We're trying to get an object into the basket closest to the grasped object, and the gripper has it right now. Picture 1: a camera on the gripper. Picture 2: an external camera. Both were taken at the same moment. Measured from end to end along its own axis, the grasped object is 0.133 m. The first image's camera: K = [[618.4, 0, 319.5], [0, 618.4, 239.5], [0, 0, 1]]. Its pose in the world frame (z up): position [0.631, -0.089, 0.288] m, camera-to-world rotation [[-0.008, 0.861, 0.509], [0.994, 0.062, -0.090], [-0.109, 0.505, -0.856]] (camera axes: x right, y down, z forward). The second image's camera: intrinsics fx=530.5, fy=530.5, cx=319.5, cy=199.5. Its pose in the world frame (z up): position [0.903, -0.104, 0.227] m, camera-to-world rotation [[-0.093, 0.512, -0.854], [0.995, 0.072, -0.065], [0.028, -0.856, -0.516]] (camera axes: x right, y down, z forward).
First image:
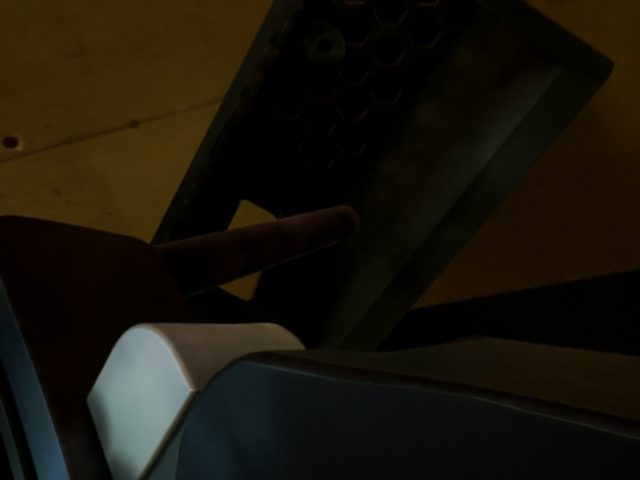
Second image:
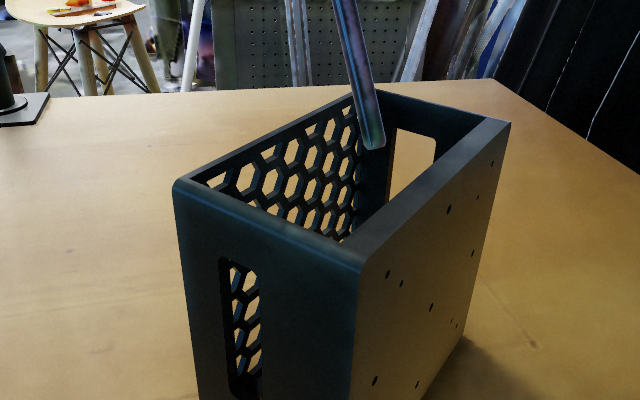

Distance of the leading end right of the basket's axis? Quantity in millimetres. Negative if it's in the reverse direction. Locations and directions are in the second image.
7.5
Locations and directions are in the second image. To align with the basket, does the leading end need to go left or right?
left
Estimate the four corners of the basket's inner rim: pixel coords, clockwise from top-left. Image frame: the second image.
(188, 179), (367, 87), (487, 117), (340, 243)
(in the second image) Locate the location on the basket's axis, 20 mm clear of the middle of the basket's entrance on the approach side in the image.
(360, 97)
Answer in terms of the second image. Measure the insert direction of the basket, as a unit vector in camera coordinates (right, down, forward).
[-0.03, 0.86, 0.52]
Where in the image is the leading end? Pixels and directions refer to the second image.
(376, 148)
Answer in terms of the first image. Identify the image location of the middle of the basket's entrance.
(321, 193)
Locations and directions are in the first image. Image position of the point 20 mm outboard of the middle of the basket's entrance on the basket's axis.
(313, 229)
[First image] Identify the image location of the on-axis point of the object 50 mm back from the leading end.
(263, 246)
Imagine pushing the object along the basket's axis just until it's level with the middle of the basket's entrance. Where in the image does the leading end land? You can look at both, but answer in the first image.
(347, 218)
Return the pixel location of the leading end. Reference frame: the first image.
(346, 221)
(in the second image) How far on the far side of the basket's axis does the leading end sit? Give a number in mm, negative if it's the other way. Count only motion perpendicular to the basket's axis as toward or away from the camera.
-7.1
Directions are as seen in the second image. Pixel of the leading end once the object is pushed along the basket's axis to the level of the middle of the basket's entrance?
(375, 153)
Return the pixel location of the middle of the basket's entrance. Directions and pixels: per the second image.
(357, 144)
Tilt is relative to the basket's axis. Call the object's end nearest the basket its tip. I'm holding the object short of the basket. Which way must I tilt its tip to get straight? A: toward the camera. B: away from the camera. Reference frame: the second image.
B
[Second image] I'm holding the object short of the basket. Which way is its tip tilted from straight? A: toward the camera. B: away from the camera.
A
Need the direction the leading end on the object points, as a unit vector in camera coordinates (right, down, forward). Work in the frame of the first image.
[0.38, -0.13, 0.92]
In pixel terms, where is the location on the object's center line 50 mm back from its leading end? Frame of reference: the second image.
(347, 18)
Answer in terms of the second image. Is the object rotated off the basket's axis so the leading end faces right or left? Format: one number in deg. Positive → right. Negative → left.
17
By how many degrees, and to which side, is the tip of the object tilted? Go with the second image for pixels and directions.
17° to the right
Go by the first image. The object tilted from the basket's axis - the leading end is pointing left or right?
right
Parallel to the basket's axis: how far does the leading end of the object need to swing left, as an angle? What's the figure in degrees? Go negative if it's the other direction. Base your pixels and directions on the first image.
20
